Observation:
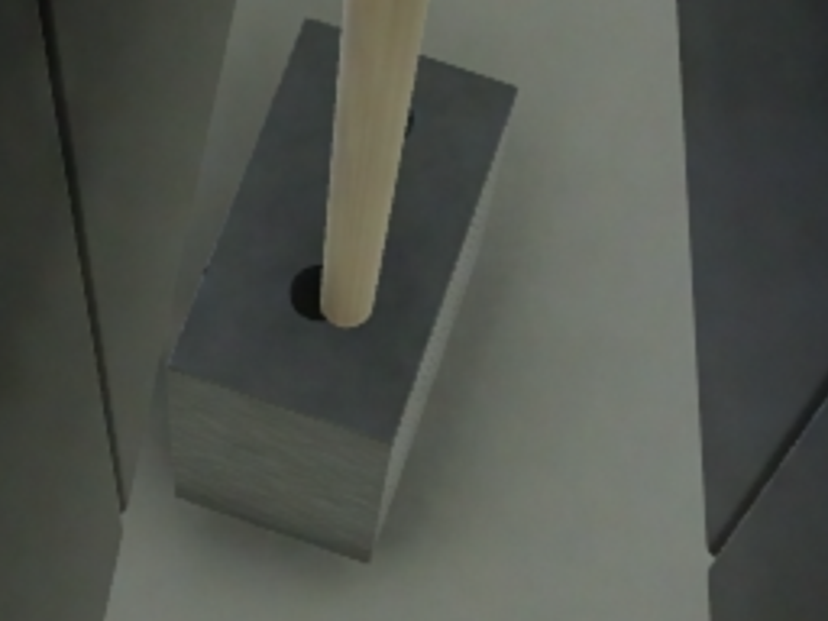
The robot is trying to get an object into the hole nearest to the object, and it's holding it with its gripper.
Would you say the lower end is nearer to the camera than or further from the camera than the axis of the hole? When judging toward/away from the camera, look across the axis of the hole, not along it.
nearer

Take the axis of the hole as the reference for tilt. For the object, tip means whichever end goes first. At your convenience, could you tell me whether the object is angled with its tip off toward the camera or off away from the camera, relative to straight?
Away

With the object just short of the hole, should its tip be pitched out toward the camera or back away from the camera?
Out toward the camera
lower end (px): (346, 303)
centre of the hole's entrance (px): (319, 293)
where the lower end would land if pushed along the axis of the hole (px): (342, 336)
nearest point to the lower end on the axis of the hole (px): (322, 259)
